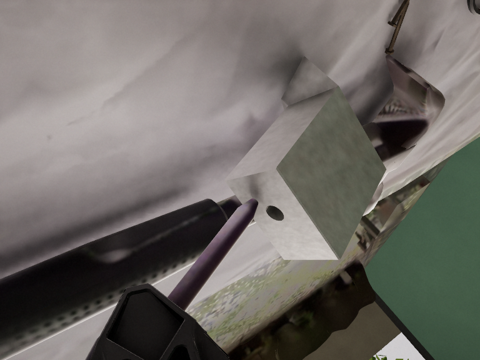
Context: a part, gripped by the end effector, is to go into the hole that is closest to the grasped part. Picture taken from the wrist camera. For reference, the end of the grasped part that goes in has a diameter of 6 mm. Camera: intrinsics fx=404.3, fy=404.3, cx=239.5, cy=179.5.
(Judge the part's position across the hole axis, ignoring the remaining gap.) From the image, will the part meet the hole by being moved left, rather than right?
No

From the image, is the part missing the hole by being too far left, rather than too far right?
Yes

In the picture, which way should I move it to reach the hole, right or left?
right
